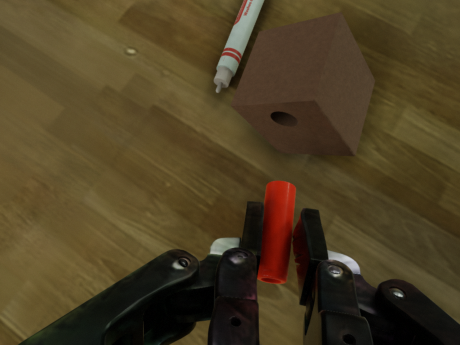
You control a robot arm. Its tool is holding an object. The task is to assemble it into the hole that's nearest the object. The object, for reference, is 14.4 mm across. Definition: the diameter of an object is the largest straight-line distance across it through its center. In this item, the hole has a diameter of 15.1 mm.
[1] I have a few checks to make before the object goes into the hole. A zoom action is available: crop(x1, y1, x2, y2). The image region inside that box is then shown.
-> crop(150, 60, 410, 320)
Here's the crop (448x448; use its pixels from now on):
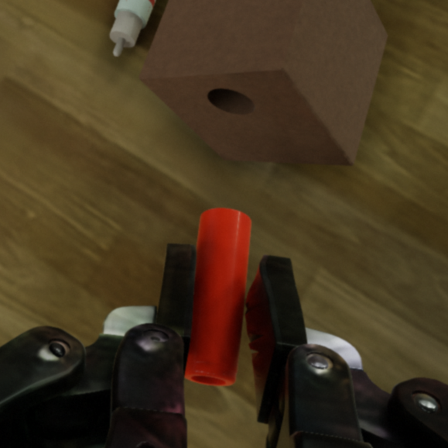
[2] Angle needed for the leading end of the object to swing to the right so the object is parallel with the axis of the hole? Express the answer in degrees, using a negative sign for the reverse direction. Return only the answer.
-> 10.1
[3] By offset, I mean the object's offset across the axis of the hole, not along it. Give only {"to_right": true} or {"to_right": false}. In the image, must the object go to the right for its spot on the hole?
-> {"to_right": false}
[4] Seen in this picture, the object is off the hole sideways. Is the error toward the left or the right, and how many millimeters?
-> Toward the right, 9.2 mm
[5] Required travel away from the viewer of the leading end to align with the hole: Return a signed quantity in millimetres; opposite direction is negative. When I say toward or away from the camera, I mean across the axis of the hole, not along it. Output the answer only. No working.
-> 3.8
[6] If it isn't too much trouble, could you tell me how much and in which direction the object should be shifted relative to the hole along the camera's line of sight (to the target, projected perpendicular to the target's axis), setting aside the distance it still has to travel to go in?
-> 3.8 mm away from the camera
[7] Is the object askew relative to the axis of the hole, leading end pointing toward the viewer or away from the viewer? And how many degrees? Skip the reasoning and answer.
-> Away, 10.3°
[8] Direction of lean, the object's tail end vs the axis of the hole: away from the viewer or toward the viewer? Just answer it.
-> Toward
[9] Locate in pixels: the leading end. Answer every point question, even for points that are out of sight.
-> (225, 219)
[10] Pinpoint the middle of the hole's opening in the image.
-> (231, 101)
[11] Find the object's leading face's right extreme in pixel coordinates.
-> (251, 223)
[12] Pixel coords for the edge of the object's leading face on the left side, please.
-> (200, 215)
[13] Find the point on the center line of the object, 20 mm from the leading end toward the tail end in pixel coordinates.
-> (218, 286)
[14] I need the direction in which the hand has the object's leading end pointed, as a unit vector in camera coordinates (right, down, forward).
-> [0.16, -0.88, 0.45]
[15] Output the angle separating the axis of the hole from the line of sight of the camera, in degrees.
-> 63.4°
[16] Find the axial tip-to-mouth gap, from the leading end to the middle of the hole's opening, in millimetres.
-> 37.3 mm
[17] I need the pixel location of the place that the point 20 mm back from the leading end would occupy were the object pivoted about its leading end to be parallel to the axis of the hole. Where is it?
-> (204, 286)
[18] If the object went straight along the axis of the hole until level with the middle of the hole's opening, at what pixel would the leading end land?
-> (262, 105)
